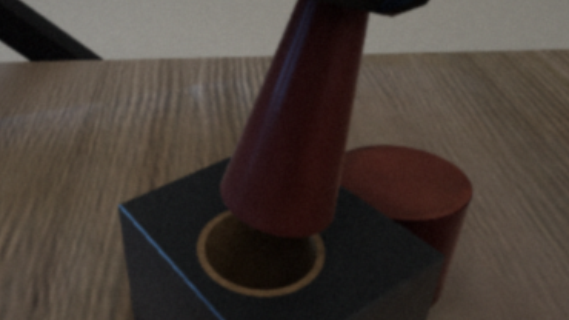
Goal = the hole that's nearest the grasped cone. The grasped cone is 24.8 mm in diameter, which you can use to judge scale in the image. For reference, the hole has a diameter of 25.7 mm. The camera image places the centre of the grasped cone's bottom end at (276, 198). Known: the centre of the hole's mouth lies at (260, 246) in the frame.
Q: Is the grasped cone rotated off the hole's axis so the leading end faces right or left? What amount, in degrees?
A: left, 10°
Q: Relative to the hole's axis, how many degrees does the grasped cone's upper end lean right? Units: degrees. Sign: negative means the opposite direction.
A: 10
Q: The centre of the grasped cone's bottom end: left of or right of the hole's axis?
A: right
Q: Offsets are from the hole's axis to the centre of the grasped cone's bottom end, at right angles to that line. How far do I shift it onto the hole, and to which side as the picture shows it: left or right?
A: 3.0 mm to the left
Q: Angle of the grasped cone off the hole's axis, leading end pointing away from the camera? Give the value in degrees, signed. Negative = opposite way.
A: -3
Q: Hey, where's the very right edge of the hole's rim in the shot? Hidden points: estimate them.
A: (317, 251)
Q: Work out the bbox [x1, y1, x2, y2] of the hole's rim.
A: [204, 210, 317, 290]
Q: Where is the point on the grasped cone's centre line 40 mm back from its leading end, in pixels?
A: (328, 22)
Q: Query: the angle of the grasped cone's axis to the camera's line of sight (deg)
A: 54°
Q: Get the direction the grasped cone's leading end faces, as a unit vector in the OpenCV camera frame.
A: [-0.16, 0.83, 0.53]
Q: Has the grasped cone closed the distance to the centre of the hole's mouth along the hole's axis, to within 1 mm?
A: no
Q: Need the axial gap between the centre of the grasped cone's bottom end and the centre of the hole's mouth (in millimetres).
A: 14.4 mm
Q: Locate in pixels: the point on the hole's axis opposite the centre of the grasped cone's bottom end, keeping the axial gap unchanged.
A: (262, 197)
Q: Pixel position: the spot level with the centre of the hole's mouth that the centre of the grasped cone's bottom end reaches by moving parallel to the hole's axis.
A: (273, 247)
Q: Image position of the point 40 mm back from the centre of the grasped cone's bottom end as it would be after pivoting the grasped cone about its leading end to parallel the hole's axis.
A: (287, 21)
